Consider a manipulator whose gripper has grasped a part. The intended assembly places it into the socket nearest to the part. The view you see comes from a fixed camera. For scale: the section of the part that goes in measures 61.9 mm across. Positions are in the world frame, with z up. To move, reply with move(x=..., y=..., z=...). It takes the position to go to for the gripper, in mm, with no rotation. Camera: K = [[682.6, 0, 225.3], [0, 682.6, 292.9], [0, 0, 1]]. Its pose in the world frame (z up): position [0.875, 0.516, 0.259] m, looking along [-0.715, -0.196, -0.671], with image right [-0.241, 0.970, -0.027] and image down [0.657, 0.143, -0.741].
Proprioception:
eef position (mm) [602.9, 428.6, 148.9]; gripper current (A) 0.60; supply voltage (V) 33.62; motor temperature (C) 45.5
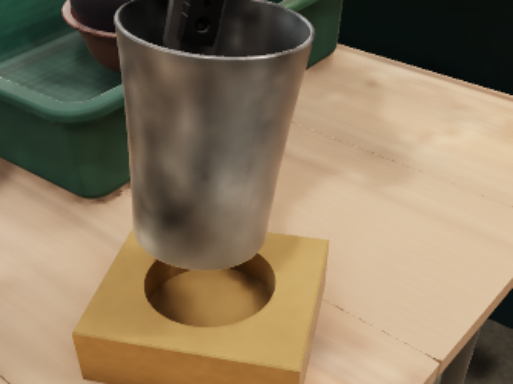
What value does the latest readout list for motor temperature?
45.5 C
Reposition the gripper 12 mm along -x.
move(x=590.9, y=428.6, z=148.9)
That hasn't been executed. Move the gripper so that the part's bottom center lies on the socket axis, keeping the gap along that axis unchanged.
move(x=593.7, y=429.3, z=148.9)
